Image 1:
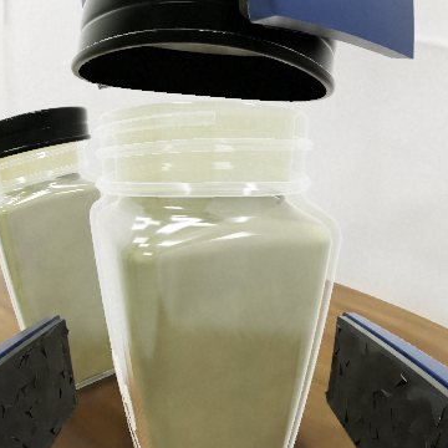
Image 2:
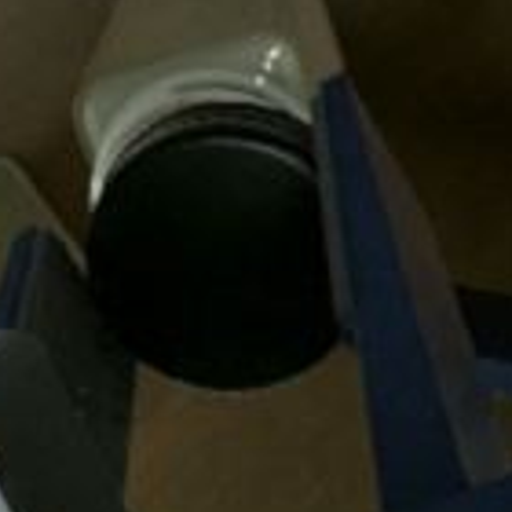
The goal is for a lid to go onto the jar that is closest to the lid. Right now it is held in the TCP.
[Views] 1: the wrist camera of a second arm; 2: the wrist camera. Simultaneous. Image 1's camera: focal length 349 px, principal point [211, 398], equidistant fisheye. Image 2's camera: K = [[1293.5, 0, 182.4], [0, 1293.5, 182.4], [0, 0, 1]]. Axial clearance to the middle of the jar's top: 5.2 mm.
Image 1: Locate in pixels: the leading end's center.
[202, 78]
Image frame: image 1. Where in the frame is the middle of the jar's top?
[203, 107]
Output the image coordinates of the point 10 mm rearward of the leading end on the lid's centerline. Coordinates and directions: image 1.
[209, 27]
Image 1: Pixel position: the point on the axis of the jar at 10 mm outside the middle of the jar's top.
[204, 56]
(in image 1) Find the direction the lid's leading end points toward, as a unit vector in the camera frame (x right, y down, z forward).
[-0.11, 0.76, 0.64]
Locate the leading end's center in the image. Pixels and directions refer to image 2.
[232, 235]
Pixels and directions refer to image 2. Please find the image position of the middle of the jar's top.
[209, 218]
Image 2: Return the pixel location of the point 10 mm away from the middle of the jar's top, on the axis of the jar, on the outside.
[205, 247]
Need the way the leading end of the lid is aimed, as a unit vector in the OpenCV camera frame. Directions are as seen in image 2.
[0.14, -0.30, 0.94]
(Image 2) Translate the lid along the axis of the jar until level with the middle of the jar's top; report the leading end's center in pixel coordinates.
[234, 220]
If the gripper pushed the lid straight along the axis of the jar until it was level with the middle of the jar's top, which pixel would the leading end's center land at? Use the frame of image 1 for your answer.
[202, 106]
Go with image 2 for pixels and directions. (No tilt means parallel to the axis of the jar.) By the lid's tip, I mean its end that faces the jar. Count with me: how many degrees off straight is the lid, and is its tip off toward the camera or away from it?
6 degrees, away from the camera.
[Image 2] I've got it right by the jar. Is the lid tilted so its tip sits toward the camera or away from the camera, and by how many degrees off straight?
Tip away from the camera, 6°
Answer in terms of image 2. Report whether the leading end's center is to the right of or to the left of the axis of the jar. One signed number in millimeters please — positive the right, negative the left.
3.8
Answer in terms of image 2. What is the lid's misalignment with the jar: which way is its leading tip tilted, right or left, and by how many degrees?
Right, 4 degrees
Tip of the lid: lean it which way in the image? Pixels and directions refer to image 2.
Left
